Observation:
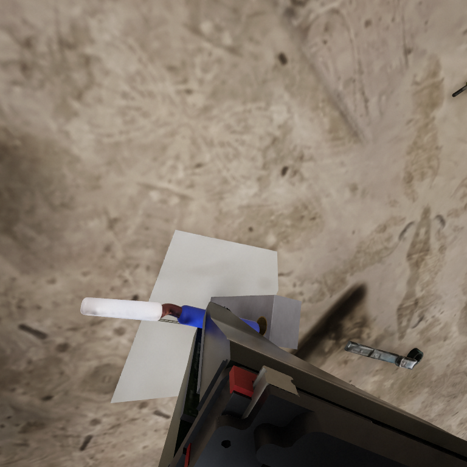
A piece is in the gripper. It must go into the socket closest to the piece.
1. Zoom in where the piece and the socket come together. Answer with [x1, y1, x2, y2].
[220, 300, 320, 400]
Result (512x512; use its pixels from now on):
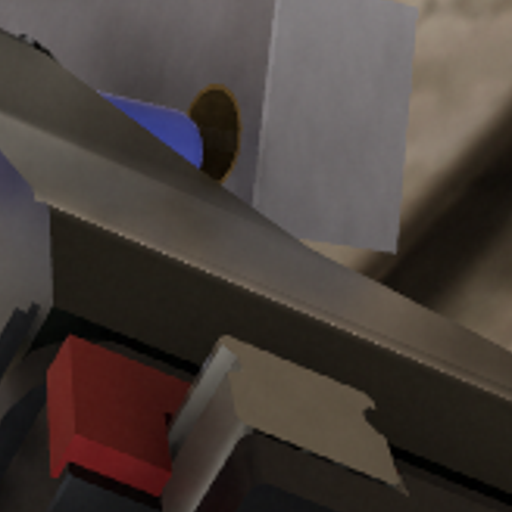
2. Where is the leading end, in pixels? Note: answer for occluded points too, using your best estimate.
[187, 155]
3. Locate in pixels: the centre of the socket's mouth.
[210, 136]
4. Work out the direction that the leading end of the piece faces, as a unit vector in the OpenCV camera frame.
[0.83, 0.28, 0.48]
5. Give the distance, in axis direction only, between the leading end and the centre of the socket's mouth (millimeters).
6
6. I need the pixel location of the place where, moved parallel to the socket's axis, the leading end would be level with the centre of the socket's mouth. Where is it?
[226, 162]
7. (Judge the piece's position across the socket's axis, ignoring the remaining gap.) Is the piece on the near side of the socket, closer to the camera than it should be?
Yes
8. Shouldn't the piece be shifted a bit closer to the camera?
No
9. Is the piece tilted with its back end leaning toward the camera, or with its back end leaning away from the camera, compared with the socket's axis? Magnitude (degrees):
2 degrees toward
